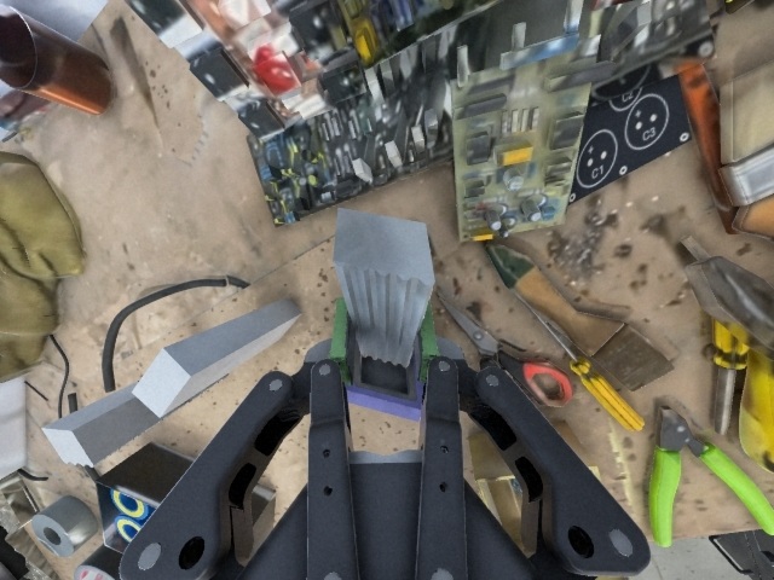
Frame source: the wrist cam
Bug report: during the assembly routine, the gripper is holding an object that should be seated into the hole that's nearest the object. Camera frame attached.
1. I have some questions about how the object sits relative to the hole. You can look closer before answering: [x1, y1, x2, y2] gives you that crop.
[220, 130, 550, 460]
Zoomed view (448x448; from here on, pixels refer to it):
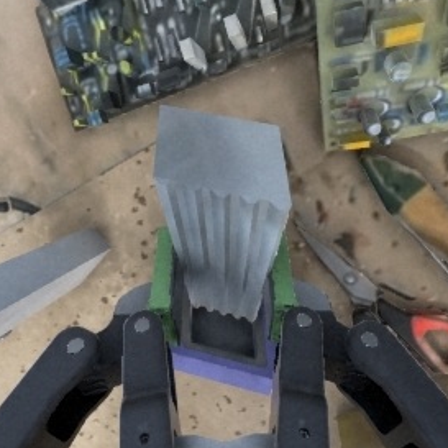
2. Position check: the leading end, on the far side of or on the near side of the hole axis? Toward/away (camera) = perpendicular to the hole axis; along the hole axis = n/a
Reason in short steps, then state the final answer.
Leading end at (221, 288), hole at (221, 322)
Gap along the axis ≈ 8.1 mm
Pushed straight in, it lands at (221, 296)
Its miss has a component of 26.2 px to the far side
Scale that way ≈ 1.65 px/mm
Offset = 26.2 / 1.65 = 15.9 mm
Answer: far side
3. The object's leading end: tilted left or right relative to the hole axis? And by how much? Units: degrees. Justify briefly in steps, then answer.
Leading end at (221, 288)
50 mm back along its center line: (220, 249)
If it were straight, that would be at (222, 225)
The difference has a component of 1.5 px left
At about 2.32 px/mm, that's 1.5 / 2.32 = 0.6 mm
Its tail end leans asin(0.6 / 50) = 1° that way, so its leading end points right
Answer: 1 deg right
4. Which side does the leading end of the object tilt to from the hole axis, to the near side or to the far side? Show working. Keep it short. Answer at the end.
Leading end at (221, 288)
50 mm back along its center line: (220, 249)
If it were straight, that would be at (222, 225)
The difference has a component of 21.3 px to the near side
At about 1.74 px/mm, that's 21.3 / 1.74 = 12.2 mm
Its tail end leans asin(12.2 / 50) = 14° that way, so its leading end points to the far side
Answer: far side
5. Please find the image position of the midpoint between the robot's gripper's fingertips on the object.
(222, 239)
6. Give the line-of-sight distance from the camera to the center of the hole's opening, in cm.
18.6 cm
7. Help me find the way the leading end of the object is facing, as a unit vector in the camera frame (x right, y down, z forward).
[0.00, 0.51, 0.86]
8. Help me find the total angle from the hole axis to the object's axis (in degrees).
14
